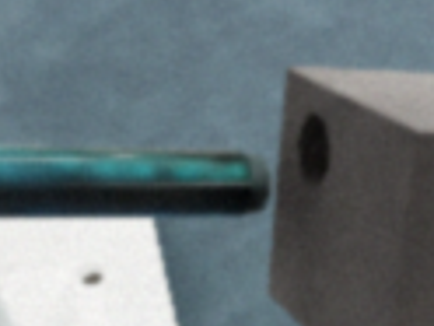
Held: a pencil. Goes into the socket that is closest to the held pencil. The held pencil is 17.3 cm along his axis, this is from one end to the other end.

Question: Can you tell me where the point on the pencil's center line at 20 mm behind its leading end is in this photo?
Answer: (84, 182)
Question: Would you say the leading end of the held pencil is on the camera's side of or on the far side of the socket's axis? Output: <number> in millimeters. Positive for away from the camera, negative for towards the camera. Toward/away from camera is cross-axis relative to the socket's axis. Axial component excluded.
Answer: 6.8
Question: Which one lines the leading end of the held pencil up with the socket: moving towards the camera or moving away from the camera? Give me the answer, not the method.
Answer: towards
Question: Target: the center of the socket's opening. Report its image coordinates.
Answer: (313, 151)
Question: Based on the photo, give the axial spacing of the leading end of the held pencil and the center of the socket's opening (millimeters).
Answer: 3.1 mm
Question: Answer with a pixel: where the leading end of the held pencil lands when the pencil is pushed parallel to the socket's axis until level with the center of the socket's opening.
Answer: (288, 183)
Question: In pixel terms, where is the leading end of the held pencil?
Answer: (263, 183)
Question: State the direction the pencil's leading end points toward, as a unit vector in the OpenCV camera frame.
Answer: [0.87, -0.08, 0.49]
